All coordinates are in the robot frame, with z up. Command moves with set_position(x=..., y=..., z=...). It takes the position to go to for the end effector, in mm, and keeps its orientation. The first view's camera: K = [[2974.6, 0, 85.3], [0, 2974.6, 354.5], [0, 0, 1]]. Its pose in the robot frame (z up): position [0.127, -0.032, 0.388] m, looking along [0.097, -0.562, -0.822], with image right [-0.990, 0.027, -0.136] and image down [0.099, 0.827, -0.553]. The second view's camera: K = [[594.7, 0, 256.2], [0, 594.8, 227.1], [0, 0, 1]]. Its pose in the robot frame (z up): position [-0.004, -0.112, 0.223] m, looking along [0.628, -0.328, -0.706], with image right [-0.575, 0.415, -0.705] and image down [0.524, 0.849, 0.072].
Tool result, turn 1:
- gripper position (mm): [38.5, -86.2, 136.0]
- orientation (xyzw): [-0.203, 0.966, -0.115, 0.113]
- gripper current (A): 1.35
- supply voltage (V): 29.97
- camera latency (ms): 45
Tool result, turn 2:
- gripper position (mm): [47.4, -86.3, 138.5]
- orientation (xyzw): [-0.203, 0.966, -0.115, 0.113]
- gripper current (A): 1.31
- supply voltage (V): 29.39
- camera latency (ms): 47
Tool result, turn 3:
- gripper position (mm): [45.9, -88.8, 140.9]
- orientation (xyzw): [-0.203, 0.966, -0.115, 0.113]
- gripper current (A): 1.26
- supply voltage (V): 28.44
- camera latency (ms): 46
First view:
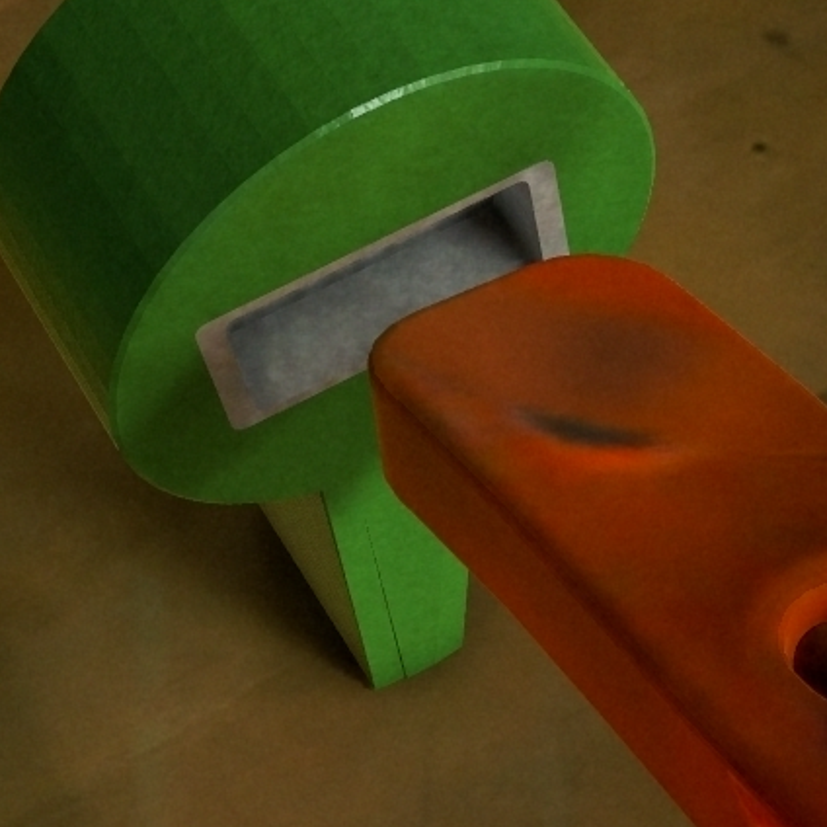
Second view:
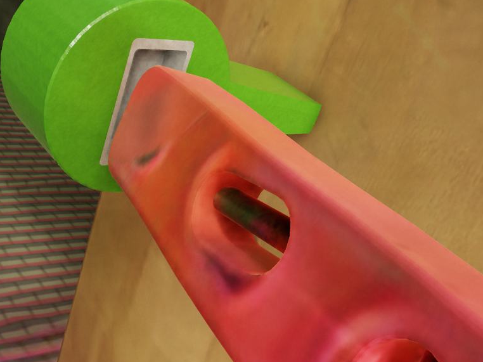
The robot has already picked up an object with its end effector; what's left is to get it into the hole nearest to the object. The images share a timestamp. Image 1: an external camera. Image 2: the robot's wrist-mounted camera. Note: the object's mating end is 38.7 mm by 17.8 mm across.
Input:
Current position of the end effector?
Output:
[45.9, -88.8, 140.9]
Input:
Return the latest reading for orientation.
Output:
[-0.203, 0.966, -0.115, 0.113]
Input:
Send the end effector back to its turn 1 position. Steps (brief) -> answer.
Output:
Now at [45.9, -88.8, 140.9]
Move by [-7.4, 2.6, -4.9]
x: 45.9 - 7.4 = 38.5
y: -88.8 + 2.6 = -86.2
z: 140.9 - 4.9 = 136.0
So: set_position(x=38.5, y=-86.2, z=136.0)
